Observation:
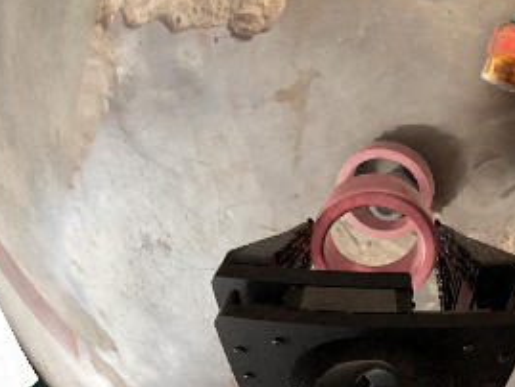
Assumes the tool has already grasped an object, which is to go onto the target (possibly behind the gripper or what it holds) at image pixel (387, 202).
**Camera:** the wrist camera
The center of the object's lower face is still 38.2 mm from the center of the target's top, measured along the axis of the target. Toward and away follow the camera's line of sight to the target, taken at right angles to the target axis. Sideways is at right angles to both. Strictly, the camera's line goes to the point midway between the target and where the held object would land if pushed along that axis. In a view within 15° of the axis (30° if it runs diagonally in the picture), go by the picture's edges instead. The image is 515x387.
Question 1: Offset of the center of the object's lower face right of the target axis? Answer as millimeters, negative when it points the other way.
+0.6
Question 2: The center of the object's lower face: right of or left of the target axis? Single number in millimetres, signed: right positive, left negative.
+0.6
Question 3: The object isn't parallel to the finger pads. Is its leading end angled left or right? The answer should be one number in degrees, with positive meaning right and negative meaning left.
0
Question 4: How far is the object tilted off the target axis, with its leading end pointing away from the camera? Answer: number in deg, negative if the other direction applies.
+6
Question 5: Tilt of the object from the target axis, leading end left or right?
left
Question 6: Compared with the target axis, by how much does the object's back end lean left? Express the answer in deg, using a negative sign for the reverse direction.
-13
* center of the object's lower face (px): (374, 227)
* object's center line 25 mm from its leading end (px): (374, 248)
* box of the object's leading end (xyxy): [316, 172, 431, 275]
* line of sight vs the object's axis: 27°
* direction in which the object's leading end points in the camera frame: [0.09, -0.32, 0.94]
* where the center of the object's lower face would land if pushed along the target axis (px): (387, 203)
